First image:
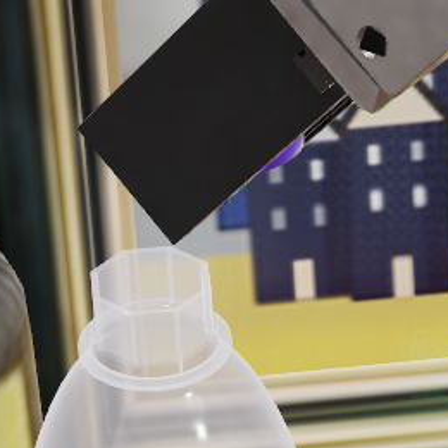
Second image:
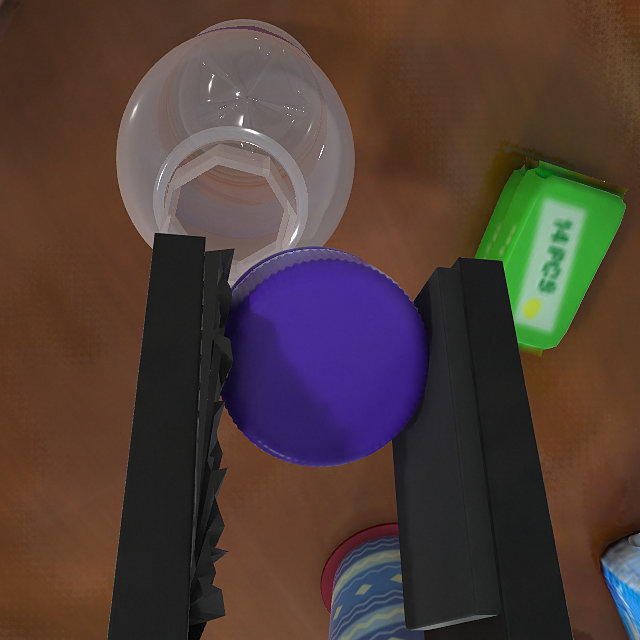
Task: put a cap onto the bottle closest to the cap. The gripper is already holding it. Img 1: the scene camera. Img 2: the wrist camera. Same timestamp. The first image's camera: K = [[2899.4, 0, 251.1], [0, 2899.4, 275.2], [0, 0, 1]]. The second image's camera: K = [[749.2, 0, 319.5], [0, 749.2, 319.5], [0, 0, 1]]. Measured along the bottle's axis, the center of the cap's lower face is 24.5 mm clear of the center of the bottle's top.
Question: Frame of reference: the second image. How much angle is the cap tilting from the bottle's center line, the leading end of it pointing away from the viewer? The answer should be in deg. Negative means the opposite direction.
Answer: +9.7
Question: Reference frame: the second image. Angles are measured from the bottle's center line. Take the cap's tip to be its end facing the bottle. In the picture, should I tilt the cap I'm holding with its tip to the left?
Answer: No
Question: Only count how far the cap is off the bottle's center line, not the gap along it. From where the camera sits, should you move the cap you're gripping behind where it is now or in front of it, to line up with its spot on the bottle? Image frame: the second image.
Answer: In front
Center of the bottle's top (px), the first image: (150, 280)
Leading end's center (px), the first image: (228, 152)
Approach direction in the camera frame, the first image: [0.04, 0.83, 0.55]
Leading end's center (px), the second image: (308, 340)
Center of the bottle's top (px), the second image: (227, 225)
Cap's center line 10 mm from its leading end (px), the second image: (320, 356)
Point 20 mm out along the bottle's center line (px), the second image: (222, 259)
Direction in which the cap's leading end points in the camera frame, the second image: [-0.18, -0.21, 0.96]
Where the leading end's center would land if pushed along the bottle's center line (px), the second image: (300, 287)
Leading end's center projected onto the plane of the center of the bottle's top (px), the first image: (233, 257)
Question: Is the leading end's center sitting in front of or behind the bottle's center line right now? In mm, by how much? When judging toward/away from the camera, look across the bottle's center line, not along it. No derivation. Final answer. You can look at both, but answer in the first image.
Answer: 6.1 mm behind
